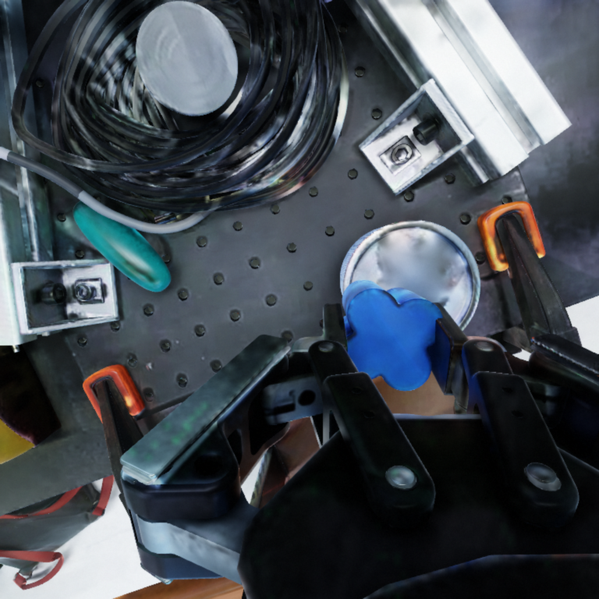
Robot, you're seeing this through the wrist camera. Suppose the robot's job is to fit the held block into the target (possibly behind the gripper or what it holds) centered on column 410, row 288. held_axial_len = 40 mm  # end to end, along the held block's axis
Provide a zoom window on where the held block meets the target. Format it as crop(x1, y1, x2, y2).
crop(260, 140, 570, 450)
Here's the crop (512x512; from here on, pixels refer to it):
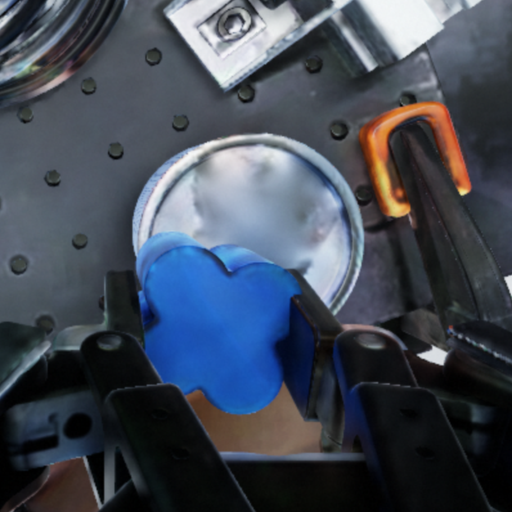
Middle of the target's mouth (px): [249, 246]
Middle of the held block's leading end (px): [191, 299]
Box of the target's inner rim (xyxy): [149, 145, 350, 342]
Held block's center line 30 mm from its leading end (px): [208, 322]
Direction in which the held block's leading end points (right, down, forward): [0.05, -0.14, 0.99]
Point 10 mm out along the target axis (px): [256, 250]
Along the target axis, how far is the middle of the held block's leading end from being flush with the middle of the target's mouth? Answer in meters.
Unclear when looking along the axis: roughly 0.0000 to 0.0180 m. A side view would settle it.
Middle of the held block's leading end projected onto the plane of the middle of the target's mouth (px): [190, 297]
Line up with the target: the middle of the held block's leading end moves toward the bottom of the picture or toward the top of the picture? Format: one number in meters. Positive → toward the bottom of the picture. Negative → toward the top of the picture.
-0.0154
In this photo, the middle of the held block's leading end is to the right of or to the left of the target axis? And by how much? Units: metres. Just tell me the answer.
Left, 0.0163 m
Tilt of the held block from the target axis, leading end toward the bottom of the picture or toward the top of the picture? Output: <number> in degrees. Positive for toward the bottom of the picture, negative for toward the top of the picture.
0.3
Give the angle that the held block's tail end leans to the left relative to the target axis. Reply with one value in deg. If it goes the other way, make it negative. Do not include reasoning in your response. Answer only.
-0.2
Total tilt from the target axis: 0.3°
